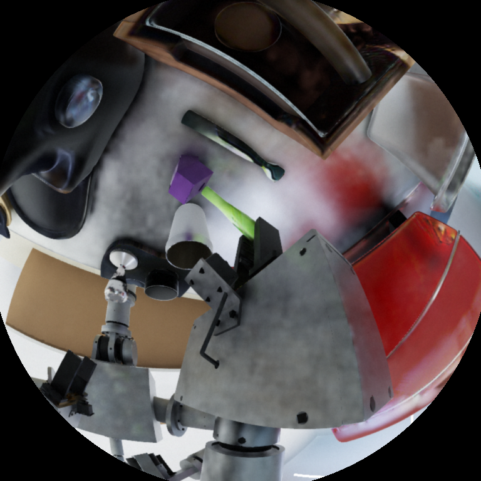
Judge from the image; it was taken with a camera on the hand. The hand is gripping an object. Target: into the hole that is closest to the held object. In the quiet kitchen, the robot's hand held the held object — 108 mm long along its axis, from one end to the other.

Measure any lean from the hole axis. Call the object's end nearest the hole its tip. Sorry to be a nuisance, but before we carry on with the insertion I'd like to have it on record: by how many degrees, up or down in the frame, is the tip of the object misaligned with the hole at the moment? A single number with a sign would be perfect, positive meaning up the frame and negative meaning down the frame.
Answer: +1.5°
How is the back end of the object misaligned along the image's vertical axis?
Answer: Tilted down
